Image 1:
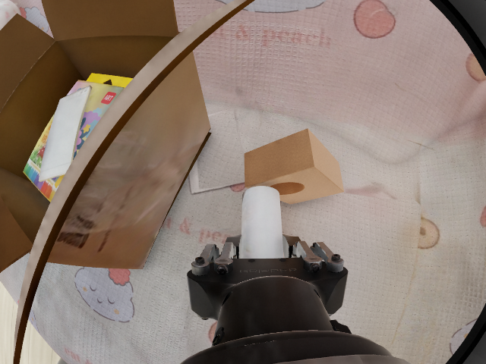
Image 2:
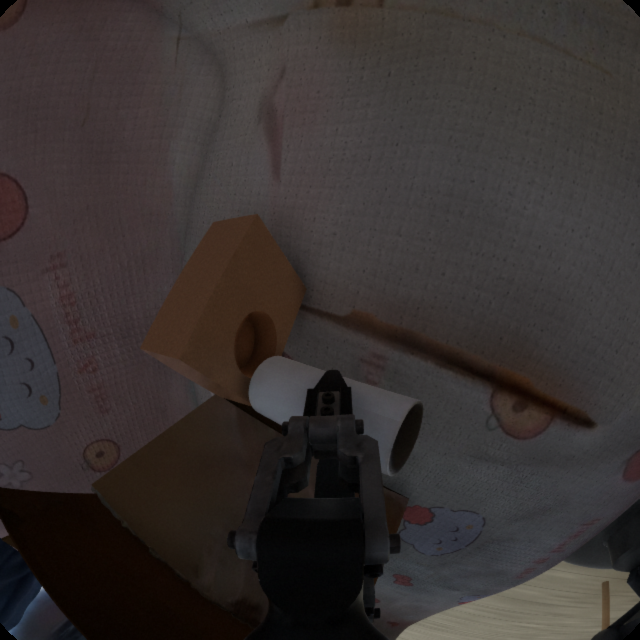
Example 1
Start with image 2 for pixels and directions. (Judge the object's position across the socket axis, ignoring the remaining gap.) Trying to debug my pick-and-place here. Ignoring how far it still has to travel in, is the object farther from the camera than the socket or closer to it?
Farther
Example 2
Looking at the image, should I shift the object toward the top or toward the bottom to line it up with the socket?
Shift it toward the top of the image.
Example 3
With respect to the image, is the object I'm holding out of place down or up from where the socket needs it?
down
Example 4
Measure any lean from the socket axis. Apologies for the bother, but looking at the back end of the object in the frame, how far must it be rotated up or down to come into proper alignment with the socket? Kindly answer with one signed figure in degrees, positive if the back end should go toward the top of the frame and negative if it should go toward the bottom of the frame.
+8°
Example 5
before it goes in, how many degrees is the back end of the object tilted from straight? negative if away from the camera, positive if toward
+9°
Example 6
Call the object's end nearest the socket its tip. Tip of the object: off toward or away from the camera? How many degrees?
Away, 9°
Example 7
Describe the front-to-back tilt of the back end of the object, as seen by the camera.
Leaning toward the camera
